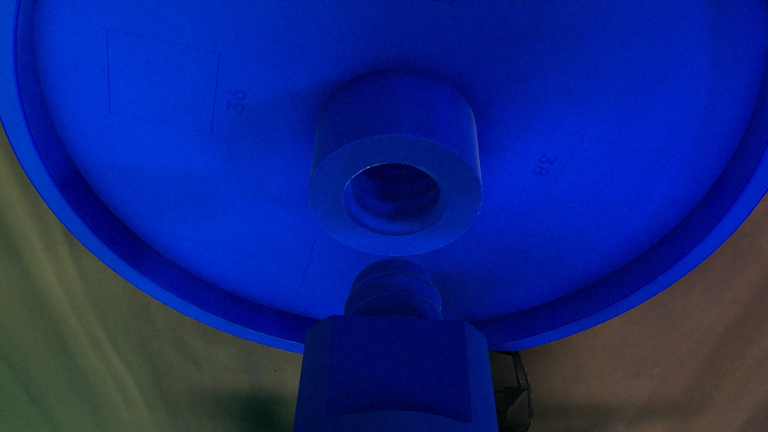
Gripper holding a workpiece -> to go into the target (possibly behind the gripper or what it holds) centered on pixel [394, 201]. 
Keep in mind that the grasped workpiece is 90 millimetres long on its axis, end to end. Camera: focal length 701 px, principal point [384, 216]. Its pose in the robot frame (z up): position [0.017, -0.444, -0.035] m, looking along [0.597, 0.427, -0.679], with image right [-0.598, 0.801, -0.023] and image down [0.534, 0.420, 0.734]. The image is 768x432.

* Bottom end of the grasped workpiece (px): [393, 281]
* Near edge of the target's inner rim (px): [395, 163]
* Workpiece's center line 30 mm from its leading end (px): [393, 388]
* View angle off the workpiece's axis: 46°
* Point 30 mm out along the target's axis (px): [392, 299]
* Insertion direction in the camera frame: [0.02, -0.73, 0.68]
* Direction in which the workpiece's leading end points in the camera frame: [0.01, -0.65, 0.76]

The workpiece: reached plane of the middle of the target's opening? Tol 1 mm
No
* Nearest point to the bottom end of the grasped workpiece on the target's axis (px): [393, 269]
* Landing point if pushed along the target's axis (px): [394, 214]

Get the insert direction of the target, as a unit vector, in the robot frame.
[0.00, 0.00, -1.00]

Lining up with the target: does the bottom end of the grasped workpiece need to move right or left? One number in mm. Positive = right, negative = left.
-0.1

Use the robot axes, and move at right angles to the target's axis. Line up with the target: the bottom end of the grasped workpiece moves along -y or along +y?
-y

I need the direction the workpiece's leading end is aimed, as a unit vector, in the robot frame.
[0.10, 0.06, -0.99]

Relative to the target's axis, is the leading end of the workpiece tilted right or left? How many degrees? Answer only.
0°

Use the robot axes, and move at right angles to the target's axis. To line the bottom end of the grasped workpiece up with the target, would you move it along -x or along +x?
-x

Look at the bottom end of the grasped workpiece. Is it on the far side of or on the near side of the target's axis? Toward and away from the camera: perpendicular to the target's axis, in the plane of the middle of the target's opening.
Far side

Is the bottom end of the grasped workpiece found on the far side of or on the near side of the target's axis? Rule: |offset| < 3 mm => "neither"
Far side

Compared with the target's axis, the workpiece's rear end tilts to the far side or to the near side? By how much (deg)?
Near side, 7°

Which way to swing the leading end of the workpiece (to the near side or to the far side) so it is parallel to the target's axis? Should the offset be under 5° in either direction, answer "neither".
Near side
